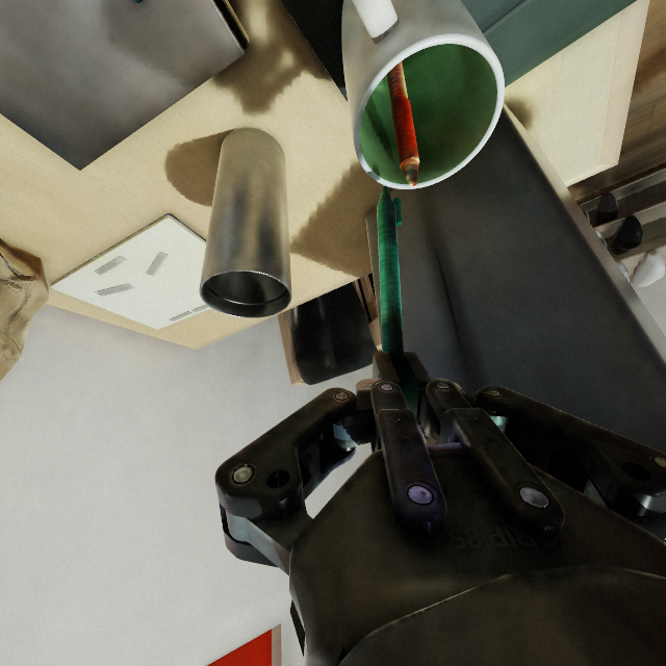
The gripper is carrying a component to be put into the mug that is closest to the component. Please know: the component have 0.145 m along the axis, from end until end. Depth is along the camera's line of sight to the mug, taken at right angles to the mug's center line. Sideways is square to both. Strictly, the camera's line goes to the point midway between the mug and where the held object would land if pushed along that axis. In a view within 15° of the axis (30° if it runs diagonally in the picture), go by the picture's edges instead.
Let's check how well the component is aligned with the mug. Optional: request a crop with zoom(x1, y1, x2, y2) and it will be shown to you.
zoom(190, 0, 570, 380)
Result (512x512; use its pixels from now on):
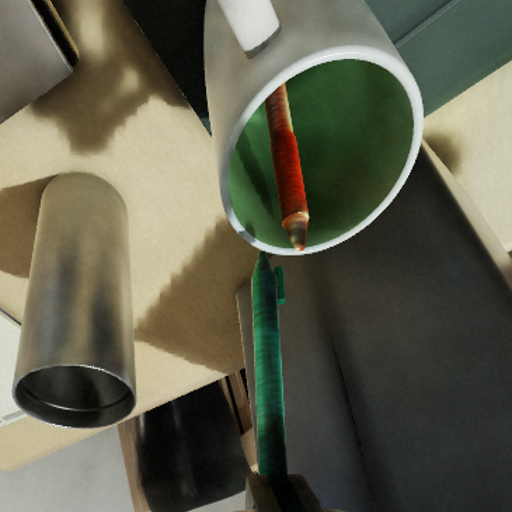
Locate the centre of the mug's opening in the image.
(317, 173)
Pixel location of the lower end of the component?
(262, 252)
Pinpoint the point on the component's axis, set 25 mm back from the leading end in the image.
(264, 299)
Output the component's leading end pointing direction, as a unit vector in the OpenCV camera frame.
[0.00, -0.97, 0.25]
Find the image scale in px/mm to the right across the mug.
2.6
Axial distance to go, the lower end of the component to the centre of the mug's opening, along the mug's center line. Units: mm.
14.7 mm
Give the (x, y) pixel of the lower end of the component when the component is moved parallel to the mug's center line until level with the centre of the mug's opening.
(258, 231)
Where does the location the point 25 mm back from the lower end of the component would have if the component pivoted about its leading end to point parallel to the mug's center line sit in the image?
(270, 291)
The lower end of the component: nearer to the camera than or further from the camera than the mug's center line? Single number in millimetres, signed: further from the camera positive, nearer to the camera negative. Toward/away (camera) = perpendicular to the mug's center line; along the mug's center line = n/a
15.3
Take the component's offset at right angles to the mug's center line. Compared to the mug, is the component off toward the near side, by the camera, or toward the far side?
Toward the far side, 15.3 mm.
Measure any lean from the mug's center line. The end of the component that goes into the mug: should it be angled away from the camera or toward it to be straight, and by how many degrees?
Away from the camera, 8°
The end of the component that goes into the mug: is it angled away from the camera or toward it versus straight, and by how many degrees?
Toward the camera, 8°
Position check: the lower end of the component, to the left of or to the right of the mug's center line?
Left
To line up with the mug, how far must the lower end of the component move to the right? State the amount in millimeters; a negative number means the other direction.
31.3
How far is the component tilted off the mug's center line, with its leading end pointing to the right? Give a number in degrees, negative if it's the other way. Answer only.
8
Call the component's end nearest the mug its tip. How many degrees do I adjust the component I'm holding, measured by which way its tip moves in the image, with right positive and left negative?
-8°
